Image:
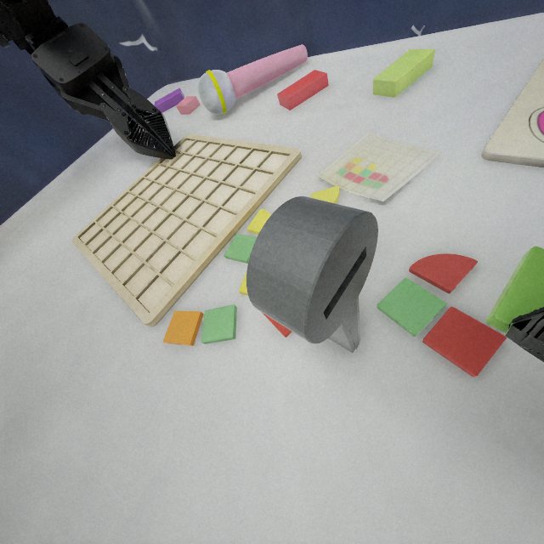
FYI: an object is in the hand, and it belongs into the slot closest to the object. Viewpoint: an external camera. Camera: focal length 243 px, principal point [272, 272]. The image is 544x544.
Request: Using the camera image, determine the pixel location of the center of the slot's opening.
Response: [346, 282]
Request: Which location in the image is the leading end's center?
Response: [509, 282]
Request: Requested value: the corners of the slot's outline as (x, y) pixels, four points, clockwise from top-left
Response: [366, 245], [366, 256], [326, 319], [323, 312]
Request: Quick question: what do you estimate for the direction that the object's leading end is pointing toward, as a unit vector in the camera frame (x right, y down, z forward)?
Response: [-0.72, -0.50, 0.48]
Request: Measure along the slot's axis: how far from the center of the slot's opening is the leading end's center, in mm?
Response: 36.1 mm
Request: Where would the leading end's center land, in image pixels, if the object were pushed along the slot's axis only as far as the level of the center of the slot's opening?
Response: [371, 240]
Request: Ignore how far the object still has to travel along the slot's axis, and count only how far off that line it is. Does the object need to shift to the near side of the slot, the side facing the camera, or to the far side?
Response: near
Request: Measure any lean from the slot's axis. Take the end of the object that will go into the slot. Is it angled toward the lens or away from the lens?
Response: Toward the lens
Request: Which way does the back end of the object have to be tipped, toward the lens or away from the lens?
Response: Toward the lens
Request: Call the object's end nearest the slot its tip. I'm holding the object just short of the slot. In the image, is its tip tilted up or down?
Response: Up
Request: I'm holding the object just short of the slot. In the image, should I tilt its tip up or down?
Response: Down
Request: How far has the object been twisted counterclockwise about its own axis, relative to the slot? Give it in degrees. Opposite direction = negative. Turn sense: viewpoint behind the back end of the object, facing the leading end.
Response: -3
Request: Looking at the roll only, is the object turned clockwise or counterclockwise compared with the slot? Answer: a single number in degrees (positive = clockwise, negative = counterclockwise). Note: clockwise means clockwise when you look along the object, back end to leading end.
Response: 3
